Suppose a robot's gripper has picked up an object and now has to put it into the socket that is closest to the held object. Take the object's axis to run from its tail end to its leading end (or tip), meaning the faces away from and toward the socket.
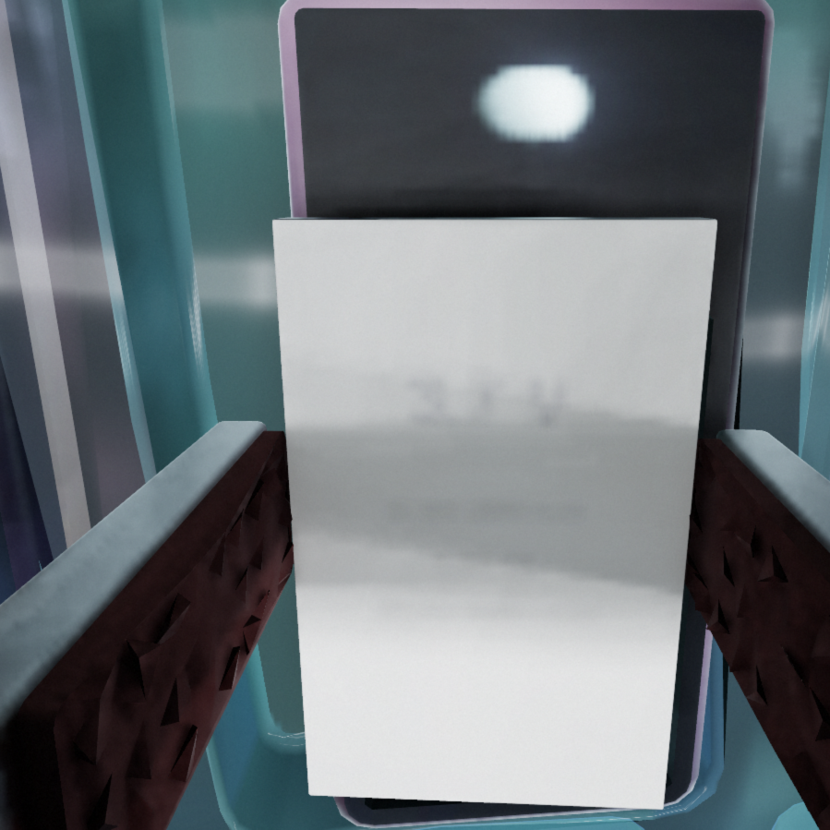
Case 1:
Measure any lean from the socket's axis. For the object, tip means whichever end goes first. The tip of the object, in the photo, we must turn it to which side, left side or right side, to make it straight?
left

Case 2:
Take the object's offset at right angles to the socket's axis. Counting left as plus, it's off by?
2.5 mm

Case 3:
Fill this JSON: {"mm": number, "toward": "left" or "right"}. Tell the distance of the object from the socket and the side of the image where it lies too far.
{"mm": 2.5, "toward": "left"}

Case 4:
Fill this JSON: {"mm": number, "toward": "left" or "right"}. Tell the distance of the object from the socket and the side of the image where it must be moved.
{"mm": 2.5, "toward": "right"}

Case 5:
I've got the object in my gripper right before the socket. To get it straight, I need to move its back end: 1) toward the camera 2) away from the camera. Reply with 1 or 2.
2

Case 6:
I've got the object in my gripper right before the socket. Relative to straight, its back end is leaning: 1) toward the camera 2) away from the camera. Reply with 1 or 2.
1

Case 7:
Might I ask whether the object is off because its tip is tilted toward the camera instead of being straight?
No

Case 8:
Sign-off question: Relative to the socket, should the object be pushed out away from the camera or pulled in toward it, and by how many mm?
Out away from the camera, 13.1 mm

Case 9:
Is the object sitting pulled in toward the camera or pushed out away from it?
Pulled in toward the camera, 13.1 mm.

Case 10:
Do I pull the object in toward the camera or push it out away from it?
Push it out away from the camera, 13.1 mm.
